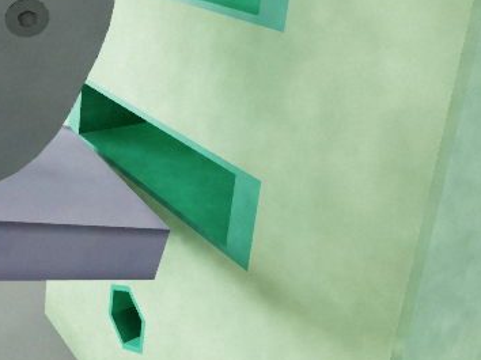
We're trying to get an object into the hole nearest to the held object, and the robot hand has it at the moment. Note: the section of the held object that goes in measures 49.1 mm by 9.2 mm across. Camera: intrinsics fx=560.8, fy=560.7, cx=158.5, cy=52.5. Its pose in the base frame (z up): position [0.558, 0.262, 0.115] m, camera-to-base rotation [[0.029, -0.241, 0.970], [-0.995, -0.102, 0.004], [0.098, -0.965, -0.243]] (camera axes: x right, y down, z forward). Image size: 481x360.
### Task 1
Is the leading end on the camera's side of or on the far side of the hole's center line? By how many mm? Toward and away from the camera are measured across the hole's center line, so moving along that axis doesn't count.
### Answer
4.3 mm to the far side
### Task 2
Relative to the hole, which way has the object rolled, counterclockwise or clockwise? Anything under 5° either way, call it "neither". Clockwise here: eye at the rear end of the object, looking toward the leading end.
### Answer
neither
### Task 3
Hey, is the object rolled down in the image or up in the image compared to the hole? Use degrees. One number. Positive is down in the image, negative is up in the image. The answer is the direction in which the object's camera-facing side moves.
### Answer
0
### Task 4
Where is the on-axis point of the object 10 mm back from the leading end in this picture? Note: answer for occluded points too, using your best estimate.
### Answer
(58, 185)
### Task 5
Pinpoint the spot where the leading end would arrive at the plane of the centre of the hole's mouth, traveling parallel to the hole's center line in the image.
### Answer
(137, 181)
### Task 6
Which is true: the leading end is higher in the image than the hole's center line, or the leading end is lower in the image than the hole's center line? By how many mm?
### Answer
6.0 mm lower
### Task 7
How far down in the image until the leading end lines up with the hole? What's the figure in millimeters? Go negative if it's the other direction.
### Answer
-6.0
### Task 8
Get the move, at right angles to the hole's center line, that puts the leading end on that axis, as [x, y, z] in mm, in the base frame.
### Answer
[-0.5, -0.4, 7.3]
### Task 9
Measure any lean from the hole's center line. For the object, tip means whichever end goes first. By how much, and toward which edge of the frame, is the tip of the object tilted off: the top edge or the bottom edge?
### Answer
16° toward the bottom edge
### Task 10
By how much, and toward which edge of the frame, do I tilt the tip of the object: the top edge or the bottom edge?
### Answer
16° toward the top edge
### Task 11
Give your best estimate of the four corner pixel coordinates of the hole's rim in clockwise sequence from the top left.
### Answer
(82, 81), (236, 174), (225, 247), (78, 134)
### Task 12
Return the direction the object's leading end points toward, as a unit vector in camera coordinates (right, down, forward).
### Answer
[0.83, 0.20, 0.53]
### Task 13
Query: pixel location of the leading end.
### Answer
(104, 189)
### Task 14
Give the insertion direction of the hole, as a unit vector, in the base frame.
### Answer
[0.61, -0.79, 0.00]
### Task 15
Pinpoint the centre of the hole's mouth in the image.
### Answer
(142, 150)
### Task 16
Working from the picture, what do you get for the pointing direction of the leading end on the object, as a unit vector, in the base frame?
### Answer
[0.49, -0.84, -0.24]
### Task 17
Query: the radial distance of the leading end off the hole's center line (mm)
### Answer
7.4
